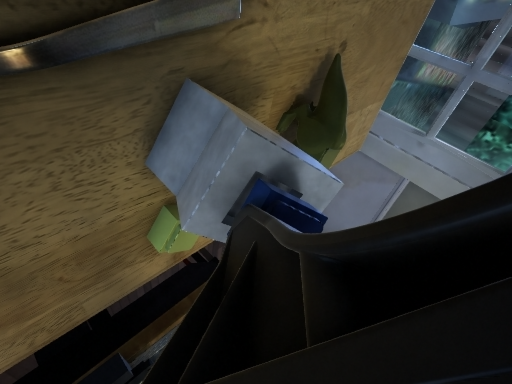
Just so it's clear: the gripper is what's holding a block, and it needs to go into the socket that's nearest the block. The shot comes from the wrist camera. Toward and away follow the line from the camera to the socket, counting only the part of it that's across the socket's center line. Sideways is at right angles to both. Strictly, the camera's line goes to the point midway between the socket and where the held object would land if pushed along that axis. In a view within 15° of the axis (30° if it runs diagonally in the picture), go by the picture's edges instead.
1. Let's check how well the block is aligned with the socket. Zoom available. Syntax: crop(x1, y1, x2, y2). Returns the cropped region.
crop(190, 140, 360, 310)
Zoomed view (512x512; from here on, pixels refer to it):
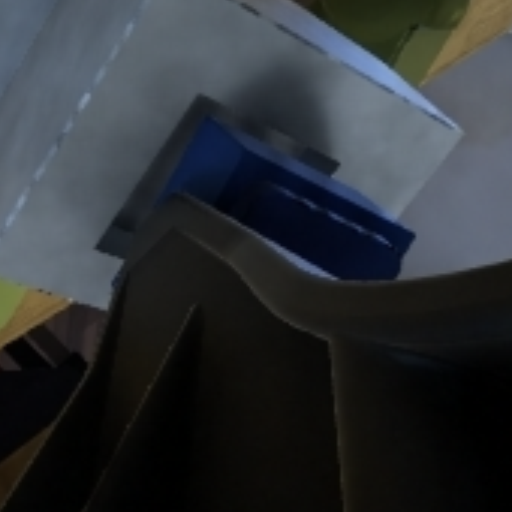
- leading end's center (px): (238, 237)
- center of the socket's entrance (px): (220, 205)
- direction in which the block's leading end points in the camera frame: [-0.27, -0.30, 0.92]
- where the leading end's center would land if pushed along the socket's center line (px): (220, 208)

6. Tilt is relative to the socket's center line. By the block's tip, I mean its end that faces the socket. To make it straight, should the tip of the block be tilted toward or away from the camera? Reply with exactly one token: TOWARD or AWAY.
TOWARD

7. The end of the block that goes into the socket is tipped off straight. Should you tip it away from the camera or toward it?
toward

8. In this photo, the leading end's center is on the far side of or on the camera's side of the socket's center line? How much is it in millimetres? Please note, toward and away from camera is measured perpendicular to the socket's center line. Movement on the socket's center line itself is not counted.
far side, 0.6 mm

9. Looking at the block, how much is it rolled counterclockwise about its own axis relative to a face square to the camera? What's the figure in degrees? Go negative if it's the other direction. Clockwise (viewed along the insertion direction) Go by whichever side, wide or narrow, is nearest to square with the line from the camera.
23
